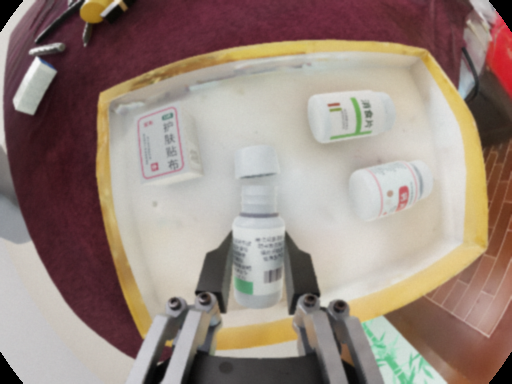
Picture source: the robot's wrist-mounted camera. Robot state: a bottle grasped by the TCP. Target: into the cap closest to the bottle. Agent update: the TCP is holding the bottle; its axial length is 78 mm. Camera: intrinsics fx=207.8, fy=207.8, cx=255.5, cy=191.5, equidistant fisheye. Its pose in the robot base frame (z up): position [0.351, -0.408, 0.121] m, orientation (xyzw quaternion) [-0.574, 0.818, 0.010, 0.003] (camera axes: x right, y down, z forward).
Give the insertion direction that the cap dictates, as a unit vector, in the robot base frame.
[0.97, -0.23, 0.00]
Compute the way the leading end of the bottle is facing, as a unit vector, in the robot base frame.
[0.94, -0.35, -0.01]
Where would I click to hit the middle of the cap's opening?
(257, 175)
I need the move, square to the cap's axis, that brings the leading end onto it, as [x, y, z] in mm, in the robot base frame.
[0.0, 0.0, -0.9]
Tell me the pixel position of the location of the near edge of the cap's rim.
(257, 174)
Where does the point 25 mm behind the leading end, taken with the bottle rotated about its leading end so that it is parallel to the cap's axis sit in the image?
(263, 225)
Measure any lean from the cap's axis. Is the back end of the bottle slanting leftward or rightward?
It slants leftward.
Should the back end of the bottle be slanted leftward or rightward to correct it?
It should be slanted rightward.
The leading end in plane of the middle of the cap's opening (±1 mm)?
No
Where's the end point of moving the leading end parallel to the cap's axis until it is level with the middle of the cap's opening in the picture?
(257, 175)
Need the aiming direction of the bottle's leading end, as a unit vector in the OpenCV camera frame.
[0.01, -1.00, 0.00]
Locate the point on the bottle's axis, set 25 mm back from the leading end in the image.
(258, 225)
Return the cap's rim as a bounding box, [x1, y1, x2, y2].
[237, 173, 277, 178]
